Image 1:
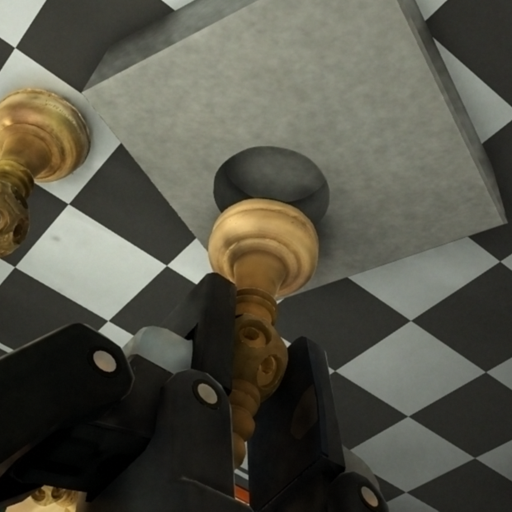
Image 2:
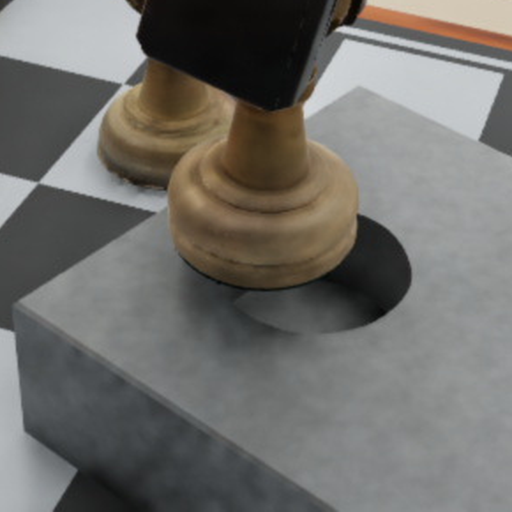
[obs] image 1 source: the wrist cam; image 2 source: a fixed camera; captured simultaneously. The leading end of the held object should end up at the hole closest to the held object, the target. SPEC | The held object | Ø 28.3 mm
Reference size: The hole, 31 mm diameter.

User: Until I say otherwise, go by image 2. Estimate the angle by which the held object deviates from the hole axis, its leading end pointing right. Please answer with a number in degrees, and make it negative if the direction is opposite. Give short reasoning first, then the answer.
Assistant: Leading end at [261, 231]
10 mm back along its center line: [265, 177]
If it were straight, that would be at [264, 177]
The difference has a component of 0.8 px right
At about 6.89 px/mm, that's 0.8 / 6.89 = 0.1 mm
Its rear end leans asin(0.1 / 10) = 1° that way, so its leading end points left
=> -1
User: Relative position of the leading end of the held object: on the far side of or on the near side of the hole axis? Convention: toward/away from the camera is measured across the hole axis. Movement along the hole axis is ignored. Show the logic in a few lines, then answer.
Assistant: Image 2: leading end at [261, 231], hole at [312, 264]
Image 1: leading end at [265, 238], hole at [270, 194]
Let g be the gap along the axis, d the offset away from image 2's camera, and s the offset to the right in image 2
s ≈ -8.0 mm
In image 2 it looks 4.4 mm out along the axis: 0.77 g + 0.64 d + 0.02 s = 4.4
In image 1 it looks 0.3 mm across the axis (right is positive): -0.96 d + 0.28 s = 0.3
Solving: g = 8.1 mm, d = -2.6 mm
=> near side
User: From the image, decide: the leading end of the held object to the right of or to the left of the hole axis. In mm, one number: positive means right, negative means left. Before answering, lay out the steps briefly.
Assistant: Leading end at [261, 231], hole at [312, 264]
Gap along the axis ≈ 8.1 mm
Pushed straight in, it lands at [259, 272]
Its miss has a component of 51.9 px left
Scale that way ≈ 6.48 px/mm
Offset = 51.9 / 6.48 = 8.0 mm
=> -8.0
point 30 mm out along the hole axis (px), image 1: [259, 272]
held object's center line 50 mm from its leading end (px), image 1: [241, 392]
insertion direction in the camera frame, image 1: [0.09, -0.60, 0.79]
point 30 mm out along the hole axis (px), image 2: [324, 103]
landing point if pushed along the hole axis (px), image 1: [268, 219]
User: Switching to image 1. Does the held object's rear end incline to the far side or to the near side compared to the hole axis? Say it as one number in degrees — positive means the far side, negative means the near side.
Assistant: -1
